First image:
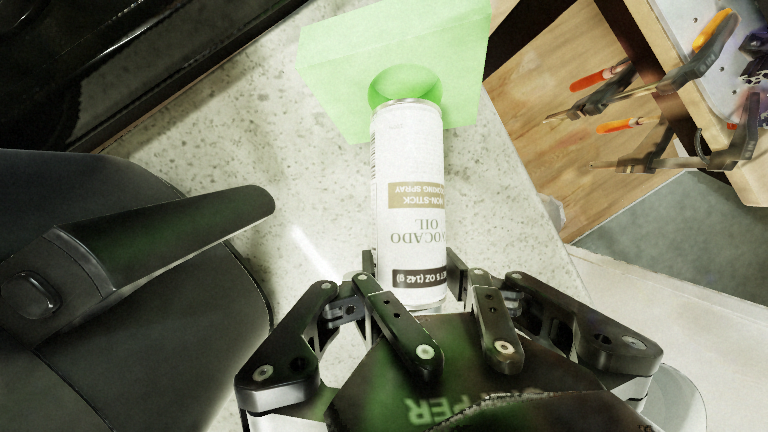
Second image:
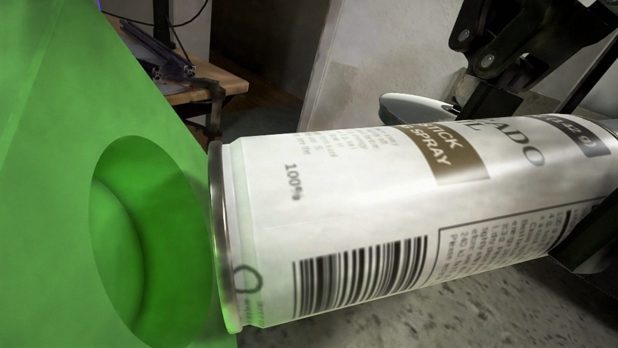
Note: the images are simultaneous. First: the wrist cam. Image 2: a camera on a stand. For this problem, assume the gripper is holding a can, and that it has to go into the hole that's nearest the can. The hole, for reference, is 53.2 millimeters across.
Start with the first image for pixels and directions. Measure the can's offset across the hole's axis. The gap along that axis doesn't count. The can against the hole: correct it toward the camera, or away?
toward the camera

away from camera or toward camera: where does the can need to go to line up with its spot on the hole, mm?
toward camera, 6 mm

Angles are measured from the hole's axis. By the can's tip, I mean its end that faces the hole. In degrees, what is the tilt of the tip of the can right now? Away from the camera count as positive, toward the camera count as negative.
-15°

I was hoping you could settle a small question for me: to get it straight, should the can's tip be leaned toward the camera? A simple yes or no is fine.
No

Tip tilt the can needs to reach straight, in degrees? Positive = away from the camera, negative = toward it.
+15°
